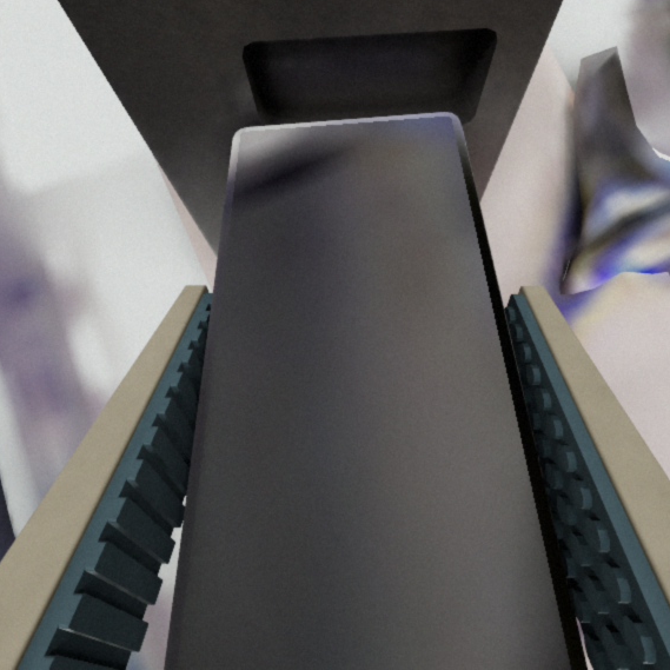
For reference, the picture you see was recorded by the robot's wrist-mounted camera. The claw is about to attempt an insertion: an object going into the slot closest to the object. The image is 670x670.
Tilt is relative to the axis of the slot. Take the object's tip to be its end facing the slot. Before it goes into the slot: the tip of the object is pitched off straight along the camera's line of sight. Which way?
Toward the lens
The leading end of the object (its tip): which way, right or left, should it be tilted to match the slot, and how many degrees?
Left, 3°
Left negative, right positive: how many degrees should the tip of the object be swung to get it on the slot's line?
-3°
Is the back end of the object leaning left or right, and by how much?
Left, 3°
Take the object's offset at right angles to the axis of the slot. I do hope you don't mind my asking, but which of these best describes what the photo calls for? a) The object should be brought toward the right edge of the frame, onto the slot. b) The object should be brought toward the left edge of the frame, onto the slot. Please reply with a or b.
a
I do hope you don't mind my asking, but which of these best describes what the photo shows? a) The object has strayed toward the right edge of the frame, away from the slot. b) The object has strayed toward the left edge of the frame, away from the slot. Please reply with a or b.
b
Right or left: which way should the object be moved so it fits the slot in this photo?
right
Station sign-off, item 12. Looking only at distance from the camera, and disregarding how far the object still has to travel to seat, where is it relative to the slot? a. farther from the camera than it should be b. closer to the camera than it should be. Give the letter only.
a
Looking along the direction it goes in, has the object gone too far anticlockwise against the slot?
Yes
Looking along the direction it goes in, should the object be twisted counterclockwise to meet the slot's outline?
No.
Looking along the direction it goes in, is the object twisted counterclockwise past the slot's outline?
Yes.
